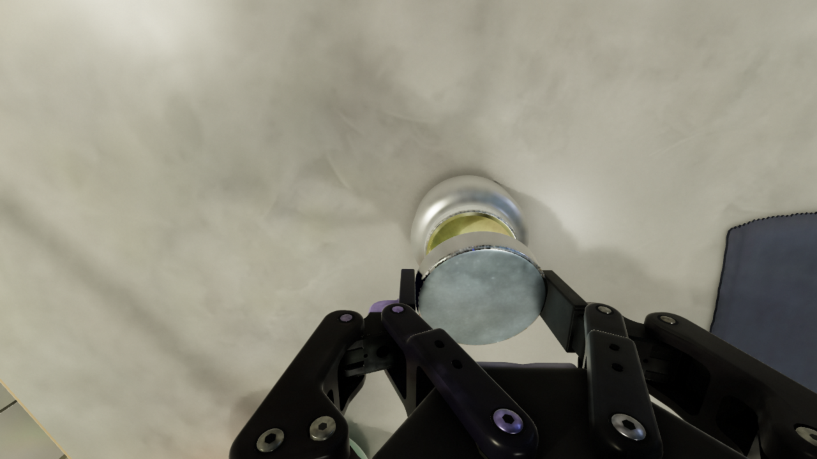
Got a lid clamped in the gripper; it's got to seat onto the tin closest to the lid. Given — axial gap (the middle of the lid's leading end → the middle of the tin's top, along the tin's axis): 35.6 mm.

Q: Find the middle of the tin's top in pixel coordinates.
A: [471, 255]
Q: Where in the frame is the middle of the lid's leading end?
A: [476, 283]
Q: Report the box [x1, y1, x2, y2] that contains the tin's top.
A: [424, 210, 520, 296]
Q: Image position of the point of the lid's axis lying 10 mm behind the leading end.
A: [479, 296]
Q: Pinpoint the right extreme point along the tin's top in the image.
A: [520, 246]
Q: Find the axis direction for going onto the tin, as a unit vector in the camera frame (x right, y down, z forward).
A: [0.11, -0.33, 0.94]
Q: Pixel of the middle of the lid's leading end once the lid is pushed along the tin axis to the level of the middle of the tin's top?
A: [470, 255]
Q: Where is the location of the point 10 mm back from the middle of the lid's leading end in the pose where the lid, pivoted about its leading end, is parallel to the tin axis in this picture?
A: [478, 293]
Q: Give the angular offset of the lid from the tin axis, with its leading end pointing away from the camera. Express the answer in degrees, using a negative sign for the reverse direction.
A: -11
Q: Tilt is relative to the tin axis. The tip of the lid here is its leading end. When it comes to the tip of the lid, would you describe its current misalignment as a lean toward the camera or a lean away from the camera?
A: Toward
